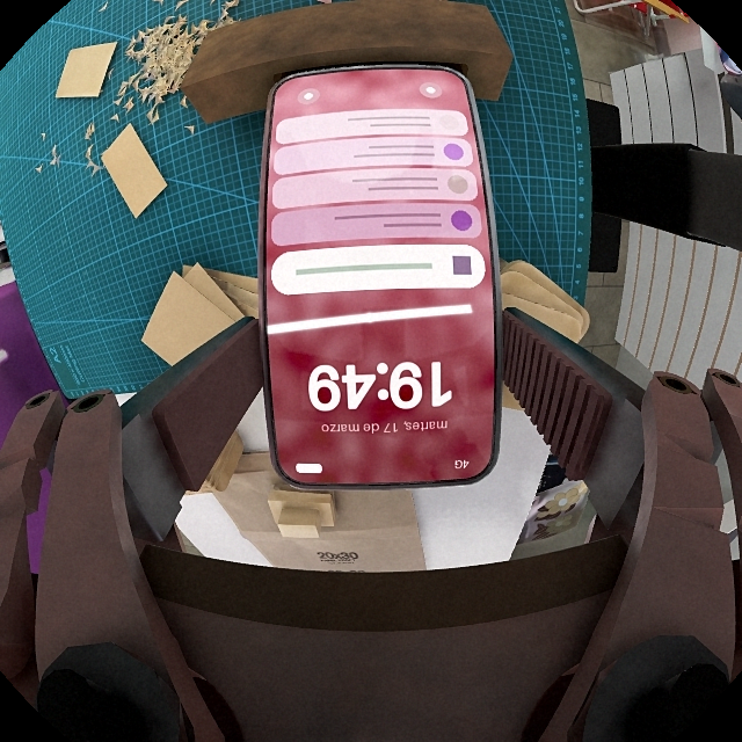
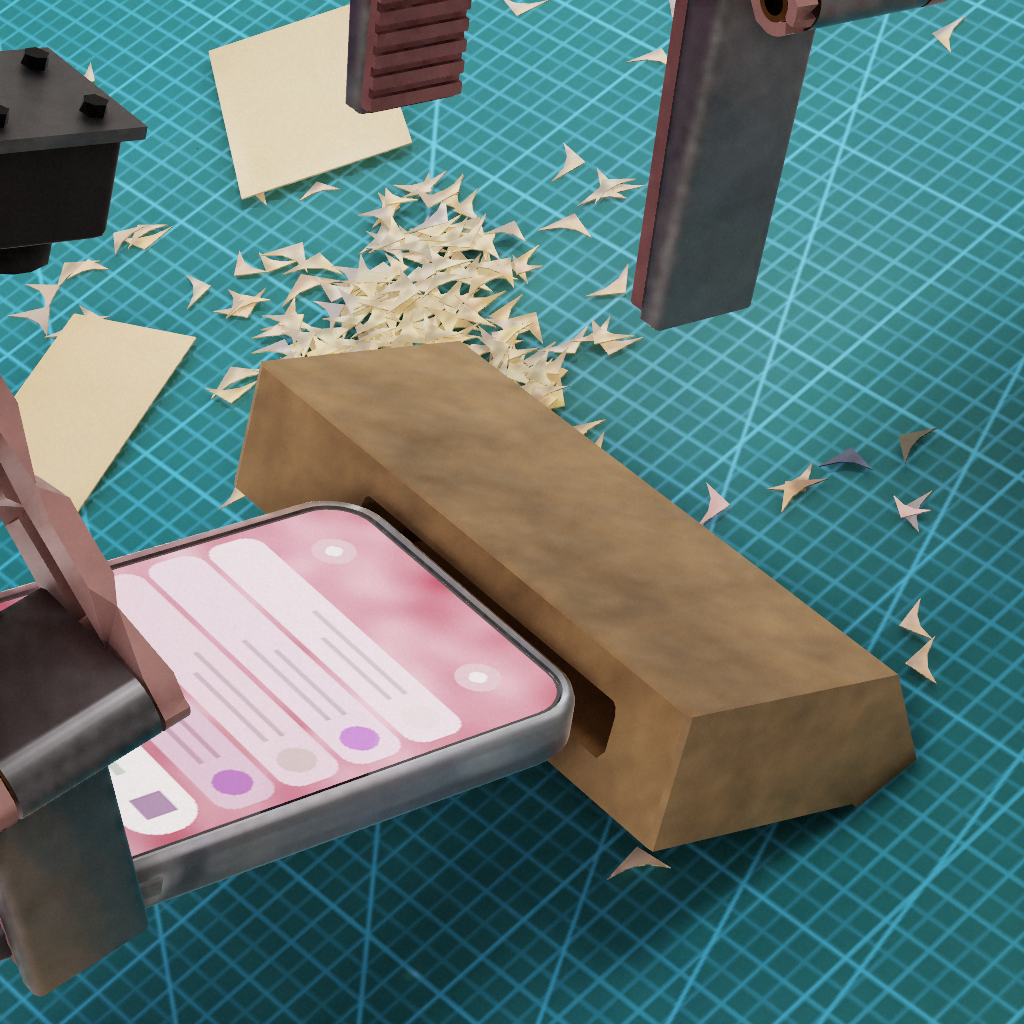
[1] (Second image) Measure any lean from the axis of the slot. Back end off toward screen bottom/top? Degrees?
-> Toward screen bottom, 7°
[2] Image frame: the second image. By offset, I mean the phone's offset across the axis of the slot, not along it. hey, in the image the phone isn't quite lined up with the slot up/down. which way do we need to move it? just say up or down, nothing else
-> down
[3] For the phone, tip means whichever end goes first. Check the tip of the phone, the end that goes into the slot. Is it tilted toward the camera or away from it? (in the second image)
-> Toward the camera
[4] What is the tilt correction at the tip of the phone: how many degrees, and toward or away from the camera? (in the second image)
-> 4° away from the camera
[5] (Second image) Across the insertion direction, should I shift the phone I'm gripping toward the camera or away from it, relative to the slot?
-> I should shift it away from the camera.
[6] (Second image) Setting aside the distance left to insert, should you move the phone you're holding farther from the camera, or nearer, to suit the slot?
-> Farther
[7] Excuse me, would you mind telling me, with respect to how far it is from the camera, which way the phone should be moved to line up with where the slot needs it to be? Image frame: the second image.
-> Farther from the camera
